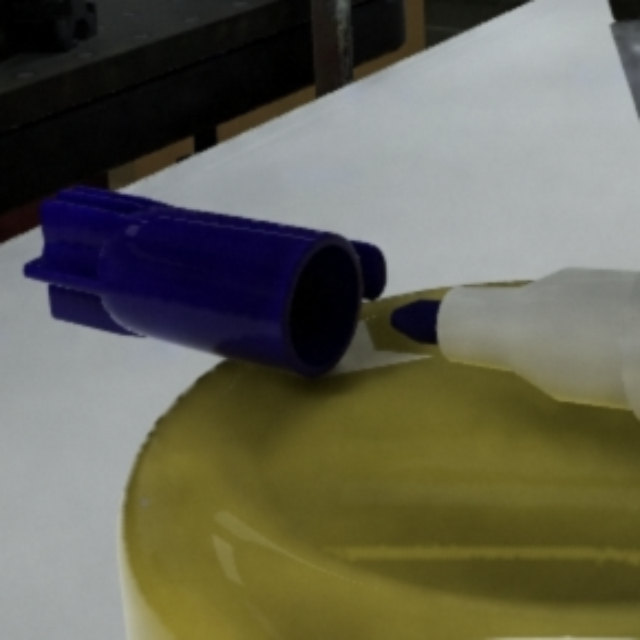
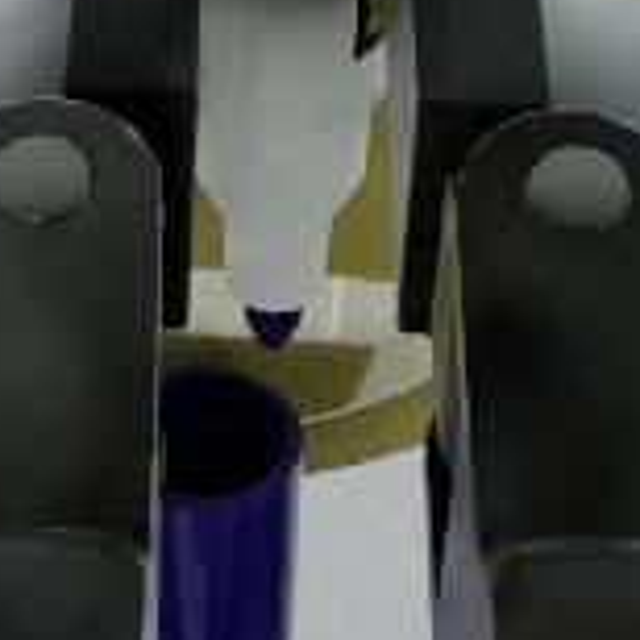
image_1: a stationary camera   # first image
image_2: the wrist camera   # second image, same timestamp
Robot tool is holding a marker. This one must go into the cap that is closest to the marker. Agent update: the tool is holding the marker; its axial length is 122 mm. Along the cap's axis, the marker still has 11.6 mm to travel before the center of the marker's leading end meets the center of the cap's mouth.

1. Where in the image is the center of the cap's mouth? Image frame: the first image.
[324, 306]

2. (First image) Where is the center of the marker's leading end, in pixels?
[391, 318]

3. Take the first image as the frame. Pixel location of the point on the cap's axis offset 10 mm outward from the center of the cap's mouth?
[405, 323]

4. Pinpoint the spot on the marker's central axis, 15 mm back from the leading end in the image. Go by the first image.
[524, 330]

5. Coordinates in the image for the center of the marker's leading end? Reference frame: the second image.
[272, 345]

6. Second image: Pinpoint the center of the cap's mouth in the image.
[203, 435]

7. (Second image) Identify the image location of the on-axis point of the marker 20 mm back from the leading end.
[279, 152]

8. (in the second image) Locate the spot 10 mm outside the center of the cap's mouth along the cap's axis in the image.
[204, 336]

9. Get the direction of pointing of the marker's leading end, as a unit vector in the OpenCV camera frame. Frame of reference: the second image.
[-0.04, 0.83, 0.55]

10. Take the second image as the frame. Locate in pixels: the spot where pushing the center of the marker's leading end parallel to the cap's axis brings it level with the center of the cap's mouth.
[269, 461]

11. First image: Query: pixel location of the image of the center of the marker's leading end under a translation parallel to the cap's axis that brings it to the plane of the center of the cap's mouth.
[295, 298]

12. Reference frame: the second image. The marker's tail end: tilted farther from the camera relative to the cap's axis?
No

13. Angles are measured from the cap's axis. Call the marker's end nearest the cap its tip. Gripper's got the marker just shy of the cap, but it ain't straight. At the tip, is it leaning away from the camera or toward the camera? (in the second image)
Away

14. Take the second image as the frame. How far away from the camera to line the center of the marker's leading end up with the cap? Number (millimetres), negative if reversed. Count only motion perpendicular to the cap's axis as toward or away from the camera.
+3
